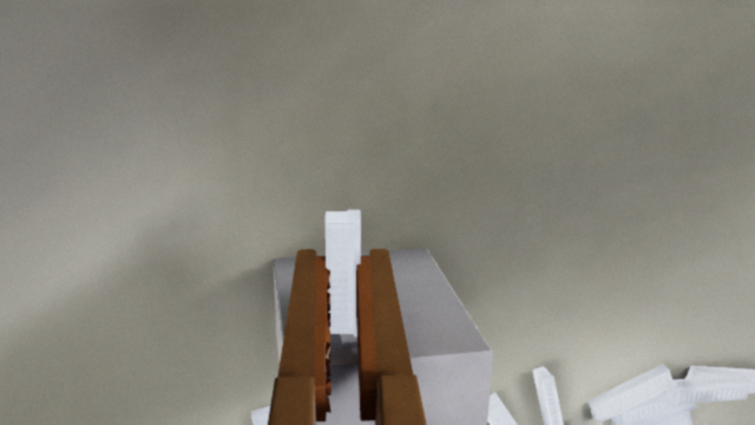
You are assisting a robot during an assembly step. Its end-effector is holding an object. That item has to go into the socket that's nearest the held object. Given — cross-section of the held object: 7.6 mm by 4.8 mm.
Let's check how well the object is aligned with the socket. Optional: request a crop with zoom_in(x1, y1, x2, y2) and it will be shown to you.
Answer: zoom_in(230, 200, 440, 410)
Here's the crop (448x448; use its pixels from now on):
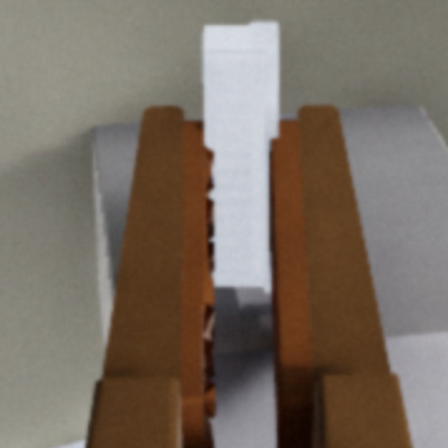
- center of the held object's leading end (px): [241, 280]
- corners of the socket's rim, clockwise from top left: [234, 284], [319, 277], [331, 309], [243, 317]
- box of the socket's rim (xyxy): [234, 277, 331, 317]
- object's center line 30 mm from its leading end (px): [240, 41]
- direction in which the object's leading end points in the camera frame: [-0.02, 0.88, 0.47]
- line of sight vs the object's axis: 53°
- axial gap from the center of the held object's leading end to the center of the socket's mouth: 2.0 mm
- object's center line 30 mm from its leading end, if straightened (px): [240, 26]
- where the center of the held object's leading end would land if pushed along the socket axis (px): [242, 296]

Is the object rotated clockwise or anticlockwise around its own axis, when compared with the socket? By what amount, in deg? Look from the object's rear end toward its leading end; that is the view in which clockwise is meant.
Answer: clockwise, 9°

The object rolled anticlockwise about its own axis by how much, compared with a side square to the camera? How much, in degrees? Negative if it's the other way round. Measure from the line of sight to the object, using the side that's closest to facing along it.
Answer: -1

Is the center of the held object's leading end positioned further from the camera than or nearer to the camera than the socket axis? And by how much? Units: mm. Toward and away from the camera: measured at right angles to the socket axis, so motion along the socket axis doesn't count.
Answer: further, 0.3 mm

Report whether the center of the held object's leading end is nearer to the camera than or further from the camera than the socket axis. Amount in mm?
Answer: further, 0.3 mm

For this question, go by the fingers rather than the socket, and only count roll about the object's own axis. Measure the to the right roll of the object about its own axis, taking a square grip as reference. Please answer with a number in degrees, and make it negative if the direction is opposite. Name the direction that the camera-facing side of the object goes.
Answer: -1

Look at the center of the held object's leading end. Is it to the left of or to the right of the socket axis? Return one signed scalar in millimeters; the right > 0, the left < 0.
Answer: -4.5

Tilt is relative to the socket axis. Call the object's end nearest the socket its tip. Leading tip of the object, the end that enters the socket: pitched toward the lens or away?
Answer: Away
